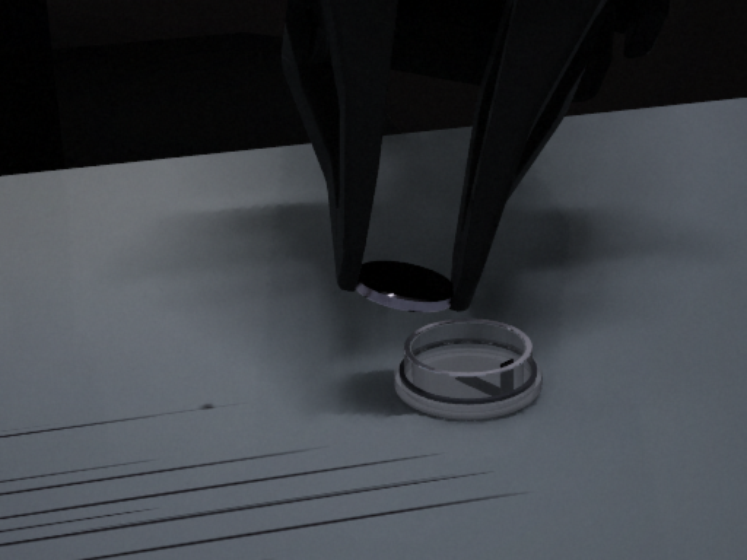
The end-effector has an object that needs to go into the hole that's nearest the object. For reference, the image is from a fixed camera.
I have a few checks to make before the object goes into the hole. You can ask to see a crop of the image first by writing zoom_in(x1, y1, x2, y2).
zoom_in(140, 140, 560, 560)
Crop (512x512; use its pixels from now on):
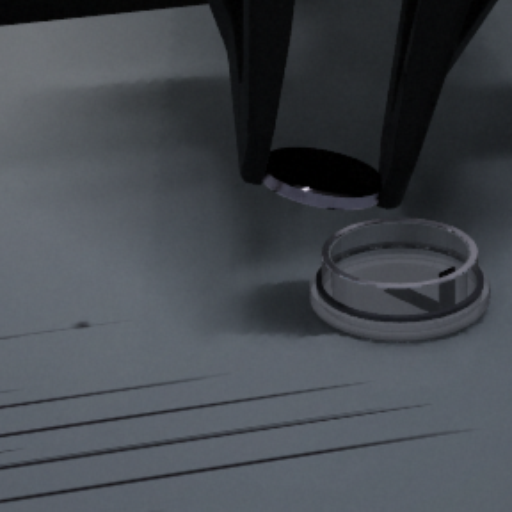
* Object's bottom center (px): (319, 188)
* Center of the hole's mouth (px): (399, 251)
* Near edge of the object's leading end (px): (319, 211)
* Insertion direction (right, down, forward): [0.03, 0.91, 0.41]
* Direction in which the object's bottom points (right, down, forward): [-0.18, 0.92, 0.34]

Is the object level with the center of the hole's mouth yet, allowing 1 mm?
No
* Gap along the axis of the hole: 14 mm
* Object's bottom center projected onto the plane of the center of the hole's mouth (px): (321, 265)

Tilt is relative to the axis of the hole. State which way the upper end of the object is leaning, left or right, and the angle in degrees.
Right, 12 degrees

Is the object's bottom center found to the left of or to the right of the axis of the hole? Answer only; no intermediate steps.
Left

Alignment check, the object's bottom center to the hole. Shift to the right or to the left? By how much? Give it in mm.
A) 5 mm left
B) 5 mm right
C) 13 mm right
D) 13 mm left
C

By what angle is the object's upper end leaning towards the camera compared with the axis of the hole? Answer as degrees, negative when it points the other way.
-4

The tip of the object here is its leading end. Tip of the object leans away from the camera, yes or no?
No

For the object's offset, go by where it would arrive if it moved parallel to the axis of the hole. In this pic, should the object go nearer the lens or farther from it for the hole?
Farther

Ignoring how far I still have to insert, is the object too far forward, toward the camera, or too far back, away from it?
It's too far forward.
